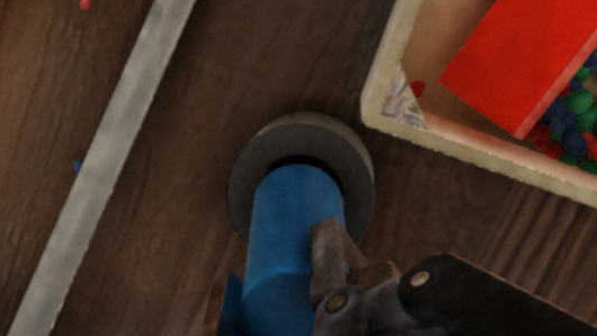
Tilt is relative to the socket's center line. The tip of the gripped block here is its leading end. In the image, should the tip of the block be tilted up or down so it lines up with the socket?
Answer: down

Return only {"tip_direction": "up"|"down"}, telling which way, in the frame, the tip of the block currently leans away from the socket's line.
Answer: {"tip_direction": "up"}

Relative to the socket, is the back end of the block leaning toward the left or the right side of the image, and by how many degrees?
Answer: Toward the right side, 5 degrees

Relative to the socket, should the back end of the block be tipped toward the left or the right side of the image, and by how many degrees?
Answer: Toward the left side, 5 degrees
